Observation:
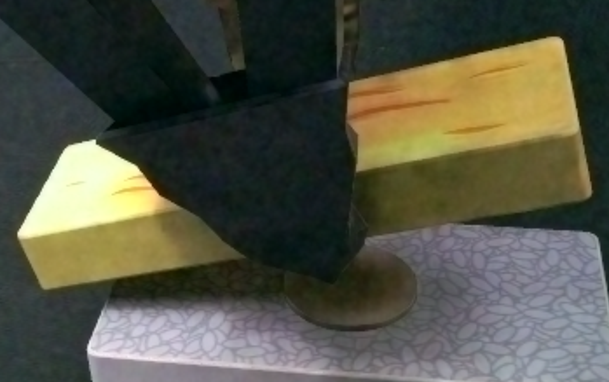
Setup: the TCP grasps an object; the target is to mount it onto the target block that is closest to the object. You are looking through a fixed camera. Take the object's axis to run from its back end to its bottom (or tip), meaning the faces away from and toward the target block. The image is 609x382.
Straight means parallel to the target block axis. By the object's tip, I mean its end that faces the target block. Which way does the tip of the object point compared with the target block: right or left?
Right
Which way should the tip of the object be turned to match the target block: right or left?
Left
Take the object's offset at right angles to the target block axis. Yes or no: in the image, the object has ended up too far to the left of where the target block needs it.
Yes
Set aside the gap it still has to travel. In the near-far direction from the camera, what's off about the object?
It's too far from the camera.
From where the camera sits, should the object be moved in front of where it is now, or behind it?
in front
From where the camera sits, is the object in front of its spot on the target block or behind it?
behind
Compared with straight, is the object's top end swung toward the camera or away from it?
The top end is swung away from the camera.
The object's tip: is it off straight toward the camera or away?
Toward, by 2°.
